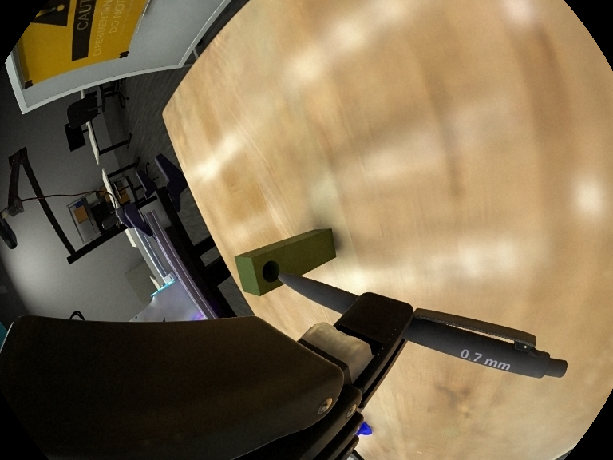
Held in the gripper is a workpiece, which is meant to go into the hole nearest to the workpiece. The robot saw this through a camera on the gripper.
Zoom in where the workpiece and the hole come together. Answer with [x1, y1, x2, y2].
[240, 230, 340, 330]
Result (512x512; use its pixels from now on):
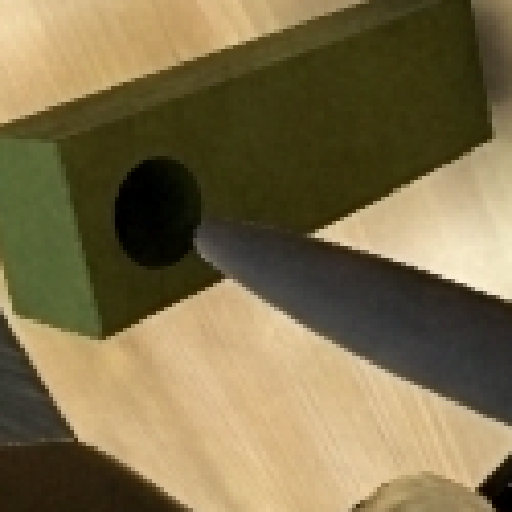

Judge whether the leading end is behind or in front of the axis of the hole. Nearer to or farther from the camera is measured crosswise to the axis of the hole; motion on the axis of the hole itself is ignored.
In front

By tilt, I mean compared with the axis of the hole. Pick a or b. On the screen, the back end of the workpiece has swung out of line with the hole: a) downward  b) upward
a
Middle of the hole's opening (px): [159, 213]
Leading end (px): [206, 235]
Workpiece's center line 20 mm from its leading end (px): [342, 292]
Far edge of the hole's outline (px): [201, 219]
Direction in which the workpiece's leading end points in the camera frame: [-0.72, -0.14, 0.68]
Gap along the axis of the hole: 12.5 mm
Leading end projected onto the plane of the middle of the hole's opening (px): [134, 224]
